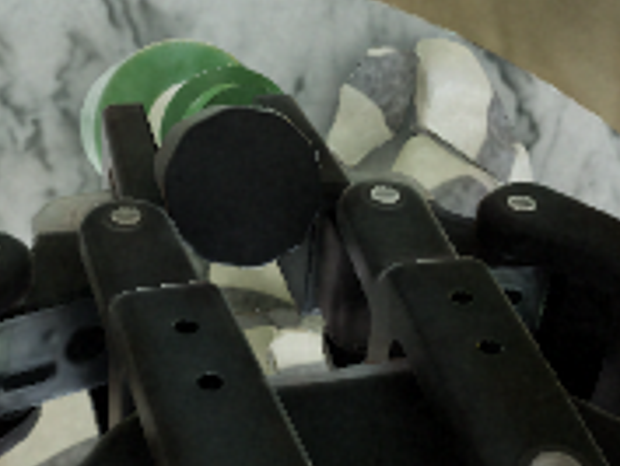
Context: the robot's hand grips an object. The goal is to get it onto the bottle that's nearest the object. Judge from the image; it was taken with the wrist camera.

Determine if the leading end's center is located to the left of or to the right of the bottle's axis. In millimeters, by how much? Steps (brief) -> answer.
Leading end at [224, 181], bottle at [246, 140]
Gap along the axis ≈ 29.1 mm
Pushed straight on, it lands at [195, 169]
Its miss has a component of 50.8 px left
Scale that way ≈ 5.46 px/mm
Offset = 50.8 / 5.46 = 9.3 mm
Final answer: 9.3 mm left
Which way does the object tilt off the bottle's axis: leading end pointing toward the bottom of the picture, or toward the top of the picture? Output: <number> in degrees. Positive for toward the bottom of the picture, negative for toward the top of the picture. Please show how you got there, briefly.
Leading end at [224, 181]
10 mm back along its center line: [237, 186]
If it were straight, that would be at [236, 186]
The difference has a component of 0.6 px toward the bottom of the picture
At about 7.13 px/mm, that's 0.6 / 7.13 = 0.1 mm
Its back end leans asin(0.1 / 10) = 1° that way, so its leading end points toward the top of the picture
Final answer: -1
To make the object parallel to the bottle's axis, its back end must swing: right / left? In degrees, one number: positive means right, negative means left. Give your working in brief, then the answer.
Leading end at [224, 181]
10 mm back along its center line: [237, 186]
If it were straight, that would be at [236, 186]
The difference has a component of 0.5 px right
At about 6.98 px/mm, that's 0.5 / 6.98 = 0.1 mm
Its back end leans asin(0.1 / 10) = 1° that way, so its leading end points left
Final answer: -1
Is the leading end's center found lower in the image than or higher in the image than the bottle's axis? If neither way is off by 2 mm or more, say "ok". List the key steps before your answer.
Leading end at [224, 181], bottle at [246, 140]
Gap along the axis ≈ 29.1 mm
Pushed straight on, it lands at [195, 169]
Its miss has a component of 28.8 px toward the bottom of the picture
Scale that way ≈ 5.57 px/mm
Offset = 28.8 / 5.57 = 5.2 mm
Final answer: Lower
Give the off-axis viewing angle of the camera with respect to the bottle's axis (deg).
12
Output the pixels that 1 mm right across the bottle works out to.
5.4
